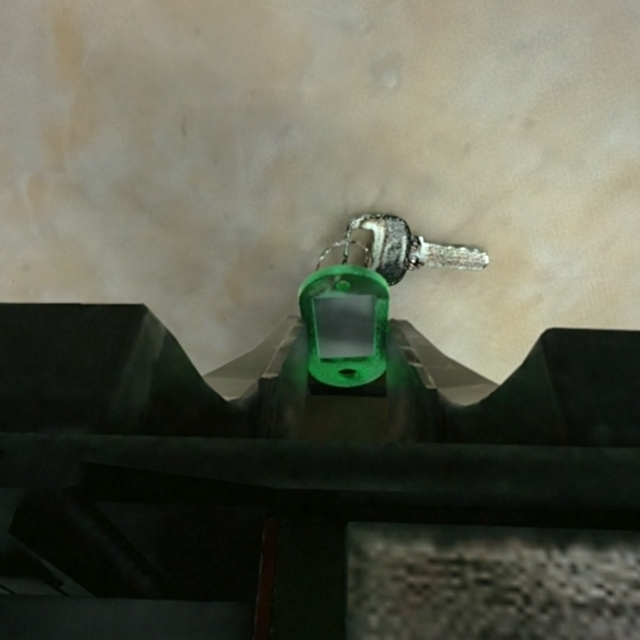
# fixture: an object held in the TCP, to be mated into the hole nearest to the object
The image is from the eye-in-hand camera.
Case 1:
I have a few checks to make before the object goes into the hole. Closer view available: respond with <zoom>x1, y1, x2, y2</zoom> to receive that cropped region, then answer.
<zoom>240, 230, 470, 460</zoom>
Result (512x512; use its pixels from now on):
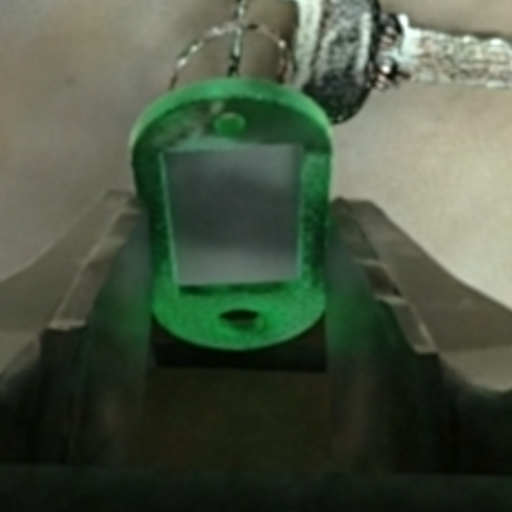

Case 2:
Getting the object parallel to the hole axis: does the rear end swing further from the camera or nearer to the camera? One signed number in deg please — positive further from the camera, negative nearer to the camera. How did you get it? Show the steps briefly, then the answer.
If it were straight, the object would be seen about 36° from end-on
It's seen about 32° from end-on
Its rear end leans 36 - 32 = 4° nearer to the camera, so its leading end points further from the camera
So: +4

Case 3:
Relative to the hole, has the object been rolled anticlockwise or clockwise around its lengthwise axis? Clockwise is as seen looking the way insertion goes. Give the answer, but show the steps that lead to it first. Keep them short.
Across its leading end, its midline runs from [201, 343] to [280, 340]
Matched to the hole, that would run from [201, 340] to [280, 343]
So it's rolled about 6° anticlockwise
So: Anticlockwise

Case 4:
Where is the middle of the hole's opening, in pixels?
[239, 356]

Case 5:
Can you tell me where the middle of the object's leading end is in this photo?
[240, 341]

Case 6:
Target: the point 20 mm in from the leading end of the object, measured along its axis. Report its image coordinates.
[236, 252]

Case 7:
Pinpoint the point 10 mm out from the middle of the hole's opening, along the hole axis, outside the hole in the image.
[235, 310]

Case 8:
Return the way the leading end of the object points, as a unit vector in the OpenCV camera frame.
[0.06, 0.62, 0.78]

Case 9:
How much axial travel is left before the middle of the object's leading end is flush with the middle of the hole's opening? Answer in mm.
2.8 mm

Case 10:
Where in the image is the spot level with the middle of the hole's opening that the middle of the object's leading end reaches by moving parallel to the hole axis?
[241, 354]

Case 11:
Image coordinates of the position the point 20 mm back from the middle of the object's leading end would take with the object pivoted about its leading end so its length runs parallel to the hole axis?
[233, 243]

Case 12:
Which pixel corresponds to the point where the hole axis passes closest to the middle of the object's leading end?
[238, 343]

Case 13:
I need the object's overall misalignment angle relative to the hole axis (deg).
4
